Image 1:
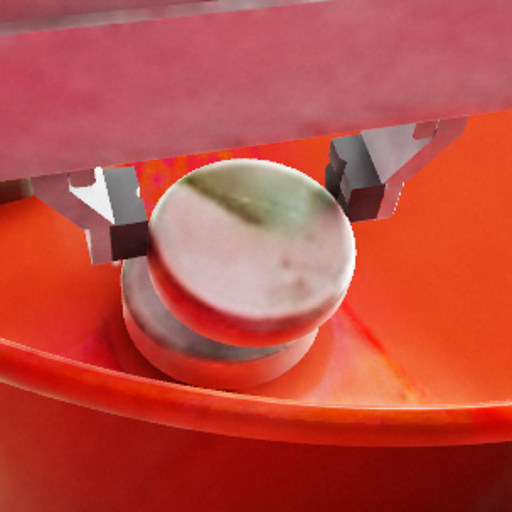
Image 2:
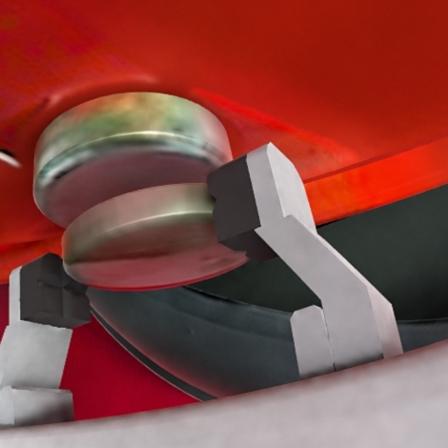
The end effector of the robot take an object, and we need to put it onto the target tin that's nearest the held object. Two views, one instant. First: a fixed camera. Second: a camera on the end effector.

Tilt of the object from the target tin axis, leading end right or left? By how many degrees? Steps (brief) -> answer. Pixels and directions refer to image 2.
Leading end at (163, 231)
10 mm back along its center line: (169, 266)
If it were straight, that would be at (167, 266)
The difference has a component of 1.9 px right
At about 3.89 px/mm, that's 1.9 / 3.89 = 0.5 mm
Its tail end leans asin(0.5 / 10) = 3° that way, so its leading end points left
Answer: left, 3 degrees
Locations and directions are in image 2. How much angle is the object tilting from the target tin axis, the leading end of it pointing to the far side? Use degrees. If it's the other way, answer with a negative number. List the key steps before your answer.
Leading end at (163, 231)
10 mm back along its center line: (169, 266)
If it were straight, that would be at (167, 266)
The difference has a component of 0.8 px to the far side
At about 1.41 px/mm, that's 0.8 / 1.41 = 0.6 mm
Its tail end leans asin(0.6 / 10) = 3° that way, so its leading end points to the near side
Answer: -3
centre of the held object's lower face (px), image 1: (249, 257)
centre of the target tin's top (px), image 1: (224, 276)
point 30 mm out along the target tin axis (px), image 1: (230, 205)
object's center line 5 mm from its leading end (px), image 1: (251, 247)
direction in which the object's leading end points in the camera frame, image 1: [-0.12, 0.46, 0.88]
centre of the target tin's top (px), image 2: (135, 197)
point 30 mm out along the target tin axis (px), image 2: (145, 301)
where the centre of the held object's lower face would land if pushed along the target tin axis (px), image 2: (158, 194)
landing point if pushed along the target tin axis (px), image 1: (247, 283)
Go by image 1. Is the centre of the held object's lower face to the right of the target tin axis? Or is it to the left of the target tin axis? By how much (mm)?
right, 6.2 mm
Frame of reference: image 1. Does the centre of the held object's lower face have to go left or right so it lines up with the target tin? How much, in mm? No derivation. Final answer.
left, 6.2 mm
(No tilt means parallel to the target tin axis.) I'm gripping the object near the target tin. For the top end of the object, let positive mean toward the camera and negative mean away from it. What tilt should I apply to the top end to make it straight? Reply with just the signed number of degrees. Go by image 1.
-4
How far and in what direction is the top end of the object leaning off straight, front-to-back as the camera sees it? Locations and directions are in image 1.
4° toward the camera
